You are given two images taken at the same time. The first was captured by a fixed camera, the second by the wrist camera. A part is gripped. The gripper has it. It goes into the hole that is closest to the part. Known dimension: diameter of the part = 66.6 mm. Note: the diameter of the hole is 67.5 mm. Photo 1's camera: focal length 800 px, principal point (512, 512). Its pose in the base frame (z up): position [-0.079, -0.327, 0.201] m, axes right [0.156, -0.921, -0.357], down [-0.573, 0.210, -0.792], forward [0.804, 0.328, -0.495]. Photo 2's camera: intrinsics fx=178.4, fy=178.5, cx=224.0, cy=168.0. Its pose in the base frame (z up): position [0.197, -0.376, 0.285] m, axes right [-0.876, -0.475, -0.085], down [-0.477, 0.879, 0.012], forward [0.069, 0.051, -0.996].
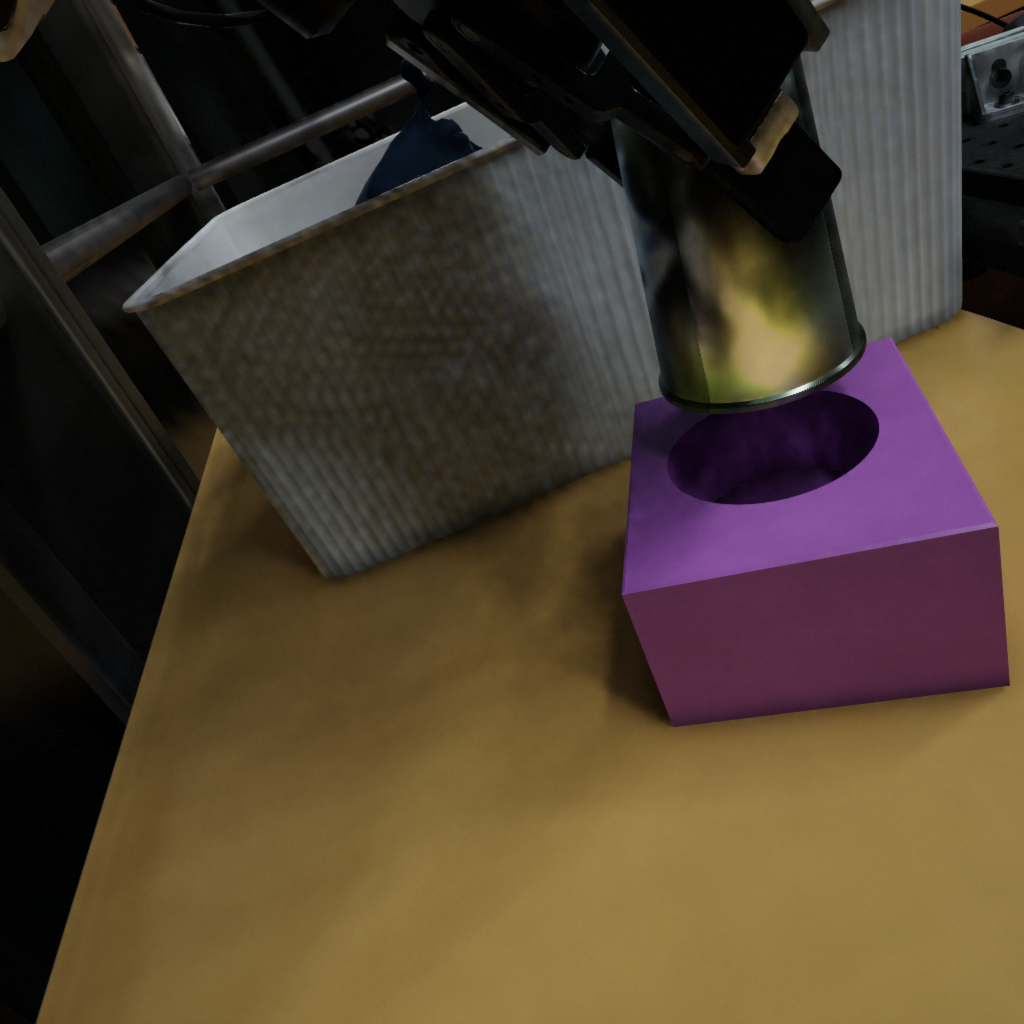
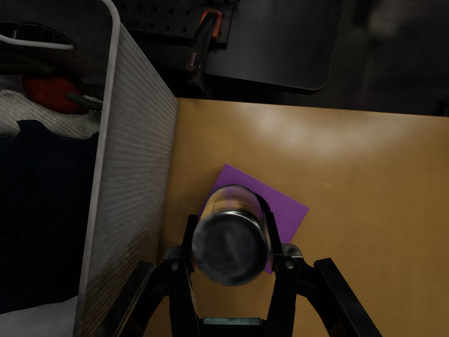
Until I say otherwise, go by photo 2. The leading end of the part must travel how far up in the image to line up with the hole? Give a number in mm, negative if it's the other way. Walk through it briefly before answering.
Leading end at (232, 213), hole at (244, 217)
Gap along the axis ≈ 21.5 mm
Pushed straight in, it lands at (233, 208)
Its miss has a component of 8.6 px up in the image
Scale that way ≈ 0.79 px/mm
Offset = 8.6 / 0.79 = 10.9 mm
=> -10.9
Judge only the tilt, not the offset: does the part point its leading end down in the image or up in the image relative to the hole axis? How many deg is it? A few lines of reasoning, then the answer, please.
Leading end at (232, 213)
50 mm back along its center line: (232, 227)
If it were straight, that would be at (230, 228)
The difference has a component of 0.6 px up in the image
At about 1.14 px/mm, that's 0.6 / 1.14 = 0.5 mm
Its back end leans asin(0.5 / 50) = 1° that way, so its leading end points down in the image
=> 1° down
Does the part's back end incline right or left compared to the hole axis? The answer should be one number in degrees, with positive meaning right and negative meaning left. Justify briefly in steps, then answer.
Leading end at (232, 213)
50 mm back along its center line: (232, 227)
If it were straight, that would be at (230, 228)
The difference has a component of 1.2 px right
At about 1.14 px/mm, that's 1.2 / 1.14 = 1.1 mm
Its back end leans asin(1.1 / 50) = 1° that way, so its leading end points left
=> +1
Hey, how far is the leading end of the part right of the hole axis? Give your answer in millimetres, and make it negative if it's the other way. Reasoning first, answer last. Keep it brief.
Leading end at (232, 213), hole at (244, 217)
Gap along the axis ≈ 21.5 mm
Pushed straight in, it lands at (233, 208)
Its miss has a component of 11.2 px left
Scale that way ≈ 0.79 px/mm
Offset = 11.2 / 0.79 = 14.2 mm
=> -14.2
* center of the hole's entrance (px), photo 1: (767, 442)
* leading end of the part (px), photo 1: (758, 360)
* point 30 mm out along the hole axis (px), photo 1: (748, 362)
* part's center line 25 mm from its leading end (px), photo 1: (743, 290)
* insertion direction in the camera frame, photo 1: [0.36, 0.79, 0.50]
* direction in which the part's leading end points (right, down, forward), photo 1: [0.34, 0.79, 0.51]
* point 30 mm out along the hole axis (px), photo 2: (245, 225)
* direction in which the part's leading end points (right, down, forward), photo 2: [0.06, 0.00, 1.00]
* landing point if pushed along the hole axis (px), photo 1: (770, 415)
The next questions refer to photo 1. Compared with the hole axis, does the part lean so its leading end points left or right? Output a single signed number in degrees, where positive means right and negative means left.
-1
